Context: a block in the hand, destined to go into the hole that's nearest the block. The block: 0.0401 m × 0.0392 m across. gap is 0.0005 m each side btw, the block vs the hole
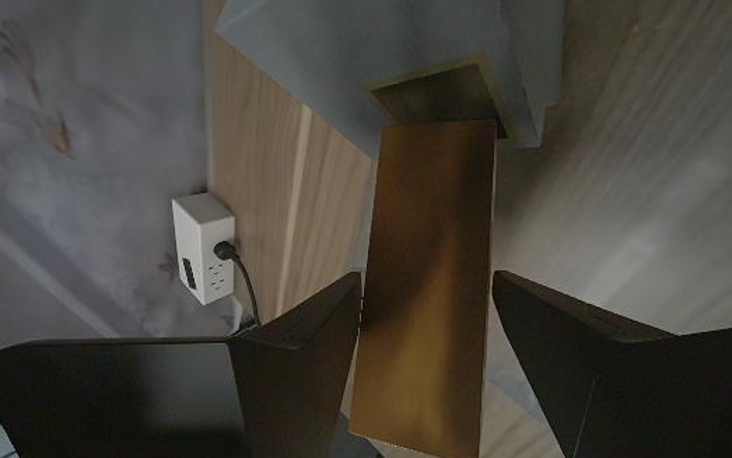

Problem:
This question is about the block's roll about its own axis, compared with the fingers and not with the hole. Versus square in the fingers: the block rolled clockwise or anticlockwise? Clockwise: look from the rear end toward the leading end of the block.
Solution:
Anticlockwise

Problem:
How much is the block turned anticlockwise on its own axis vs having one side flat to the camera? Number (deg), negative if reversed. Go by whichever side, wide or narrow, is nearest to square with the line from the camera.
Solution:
11

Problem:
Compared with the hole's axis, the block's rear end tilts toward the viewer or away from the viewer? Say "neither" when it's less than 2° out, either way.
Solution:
Away

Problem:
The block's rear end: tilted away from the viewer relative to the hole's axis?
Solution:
Yes

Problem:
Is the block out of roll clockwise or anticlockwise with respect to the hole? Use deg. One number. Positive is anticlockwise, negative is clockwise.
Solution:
-15

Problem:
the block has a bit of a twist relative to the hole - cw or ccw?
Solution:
cw

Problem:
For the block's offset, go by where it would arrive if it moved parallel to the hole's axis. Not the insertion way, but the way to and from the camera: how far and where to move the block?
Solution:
8.9 mm closer to the camera

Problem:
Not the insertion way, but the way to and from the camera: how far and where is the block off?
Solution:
8.9 mm too far from the camera

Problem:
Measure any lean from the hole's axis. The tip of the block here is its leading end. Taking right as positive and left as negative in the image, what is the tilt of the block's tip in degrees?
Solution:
-7°

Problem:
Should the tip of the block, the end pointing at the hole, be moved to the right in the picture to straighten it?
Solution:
Yes

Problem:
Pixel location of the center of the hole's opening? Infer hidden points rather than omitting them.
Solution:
[441, 115]

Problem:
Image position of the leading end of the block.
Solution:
[444, 146]

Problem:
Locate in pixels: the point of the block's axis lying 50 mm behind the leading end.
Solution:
[435, 270]

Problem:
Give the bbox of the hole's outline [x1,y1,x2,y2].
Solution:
[369, 62, 508, 147]

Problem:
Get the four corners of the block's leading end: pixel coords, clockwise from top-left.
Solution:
[381, 125], [496, 118], [496, 163], [410, 165]

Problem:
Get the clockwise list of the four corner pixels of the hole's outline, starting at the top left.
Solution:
[369, 90], [476, 62], [508, 138], [420, 147]

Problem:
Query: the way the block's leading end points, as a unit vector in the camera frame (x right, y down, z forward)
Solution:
[0.09, -0.98, 0.15]

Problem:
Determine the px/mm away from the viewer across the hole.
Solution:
1.6

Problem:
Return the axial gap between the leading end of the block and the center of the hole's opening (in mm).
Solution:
7.7 mm

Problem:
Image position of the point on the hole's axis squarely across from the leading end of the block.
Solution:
[438, 132]

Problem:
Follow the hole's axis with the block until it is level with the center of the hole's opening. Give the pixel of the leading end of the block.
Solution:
[448, 130]
